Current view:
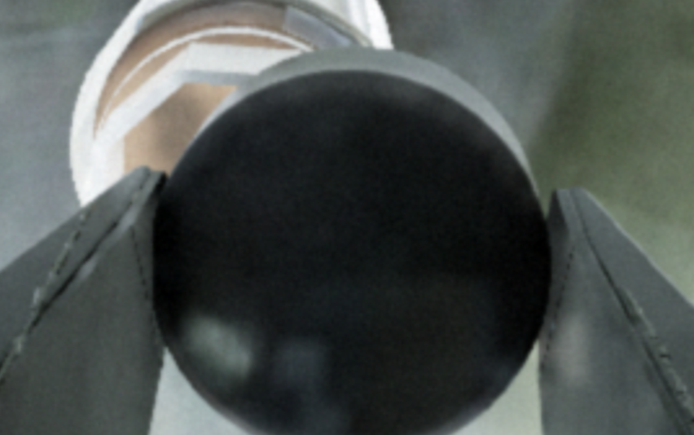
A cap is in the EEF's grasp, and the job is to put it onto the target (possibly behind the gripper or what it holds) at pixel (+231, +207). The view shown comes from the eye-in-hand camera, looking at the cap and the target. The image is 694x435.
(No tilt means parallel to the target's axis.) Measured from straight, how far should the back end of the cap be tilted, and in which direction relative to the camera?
3.6°, away from the camera
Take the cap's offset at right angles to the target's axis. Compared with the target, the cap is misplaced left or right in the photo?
Right
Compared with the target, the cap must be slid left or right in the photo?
Left
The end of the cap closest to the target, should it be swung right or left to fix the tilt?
It should be swung left.
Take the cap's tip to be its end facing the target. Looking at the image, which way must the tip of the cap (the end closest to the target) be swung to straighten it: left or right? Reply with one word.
left
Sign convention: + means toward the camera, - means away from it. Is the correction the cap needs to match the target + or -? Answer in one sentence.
The correction is -.
